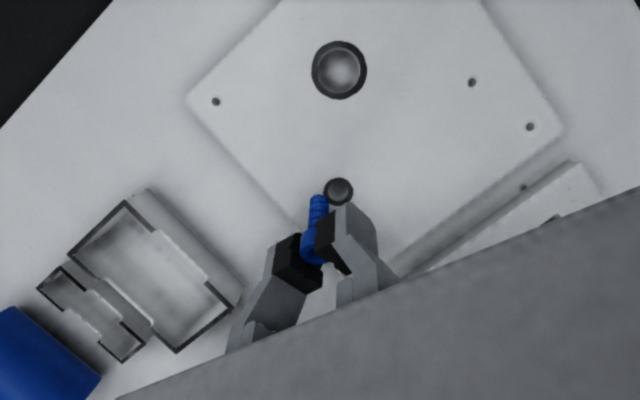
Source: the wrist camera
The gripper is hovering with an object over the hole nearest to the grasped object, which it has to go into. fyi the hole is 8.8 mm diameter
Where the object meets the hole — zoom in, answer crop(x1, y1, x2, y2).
crop(270, 140, 370, 240)
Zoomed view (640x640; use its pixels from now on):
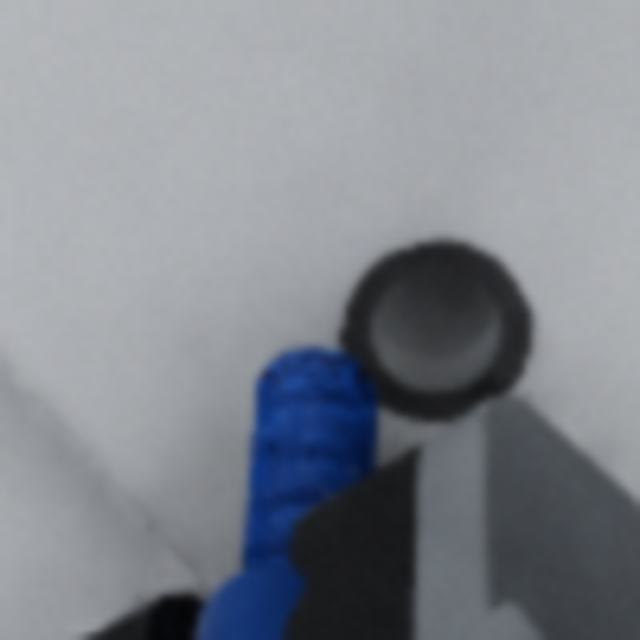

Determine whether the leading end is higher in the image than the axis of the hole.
No

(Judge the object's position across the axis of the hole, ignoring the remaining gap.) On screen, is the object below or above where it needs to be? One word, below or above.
below

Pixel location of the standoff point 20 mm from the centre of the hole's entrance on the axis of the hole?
(440, 416)

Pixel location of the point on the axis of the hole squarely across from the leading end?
(437, 347)

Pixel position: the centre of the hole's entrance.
(436, 332)

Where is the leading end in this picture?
(317, 391)

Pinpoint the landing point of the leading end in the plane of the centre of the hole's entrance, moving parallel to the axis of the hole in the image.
(319, 376)

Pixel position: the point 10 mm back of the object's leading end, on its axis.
(311, 501)

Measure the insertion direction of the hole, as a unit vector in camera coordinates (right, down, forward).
[0.04, -0.27, 0.96]

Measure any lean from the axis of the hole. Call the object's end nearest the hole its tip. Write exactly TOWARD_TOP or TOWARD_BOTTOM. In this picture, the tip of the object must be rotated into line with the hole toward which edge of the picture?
TOWARD_BOTTOM

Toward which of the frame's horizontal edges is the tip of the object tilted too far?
Toward the top edge

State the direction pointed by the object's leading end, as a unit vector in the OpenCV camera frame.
[0.04, -0.69, 0.72]

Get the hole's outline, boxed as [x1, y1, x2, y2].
[371, 268, 501, 395]
